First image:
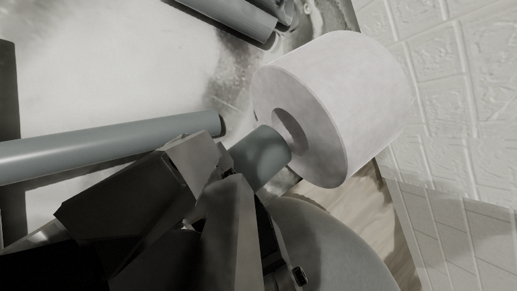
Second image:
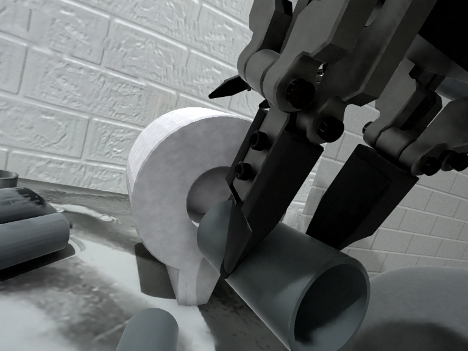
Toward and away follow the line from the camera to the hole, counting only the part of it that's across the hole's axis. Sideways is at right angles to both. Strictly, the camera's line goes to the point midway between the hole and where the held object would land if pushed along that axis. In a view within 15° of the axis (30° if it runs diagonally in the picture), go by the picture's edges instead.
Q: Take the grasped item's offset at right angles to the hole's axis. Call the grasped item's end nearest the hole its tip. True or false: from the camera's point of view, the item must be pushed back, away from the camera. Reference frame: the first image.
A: False

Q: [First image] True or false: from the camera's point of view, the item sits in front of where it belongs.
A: False

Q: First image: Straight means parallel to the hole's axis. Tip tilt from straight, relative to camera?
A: 6° away from the camera.

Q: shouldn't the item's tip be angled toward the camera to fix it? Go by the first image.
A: yes

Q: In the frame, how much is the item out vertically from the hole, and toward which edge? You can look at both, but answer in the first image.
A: 0.8 mm, toward the bottom edge

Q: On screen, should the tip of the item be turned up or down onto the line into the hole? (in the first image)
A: down

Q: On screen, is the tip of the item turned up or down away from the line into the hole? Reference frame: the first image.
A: up
